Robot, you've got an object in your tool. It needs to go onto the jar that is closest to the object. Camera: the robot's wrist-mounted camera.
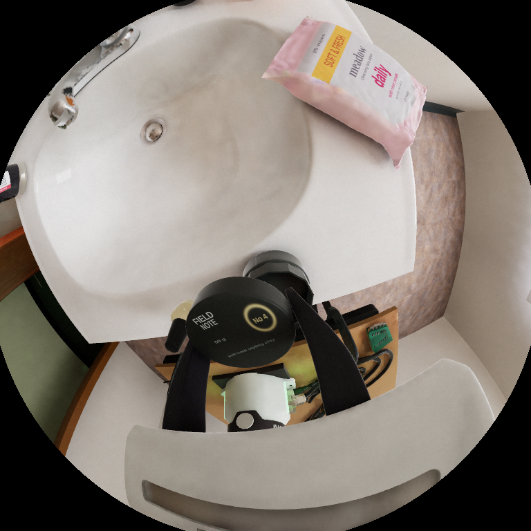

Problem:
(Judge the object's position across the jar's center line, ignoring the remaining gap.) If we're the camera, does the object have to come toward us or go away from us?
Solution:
away from us
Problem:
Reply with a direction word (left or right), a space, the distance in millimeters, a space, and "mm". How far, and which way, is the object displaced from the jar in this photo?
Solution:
left 28.5 mm
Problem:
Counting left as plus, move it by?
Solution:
-28.5 mm
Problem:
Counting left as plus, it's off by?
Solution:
28.5 mm
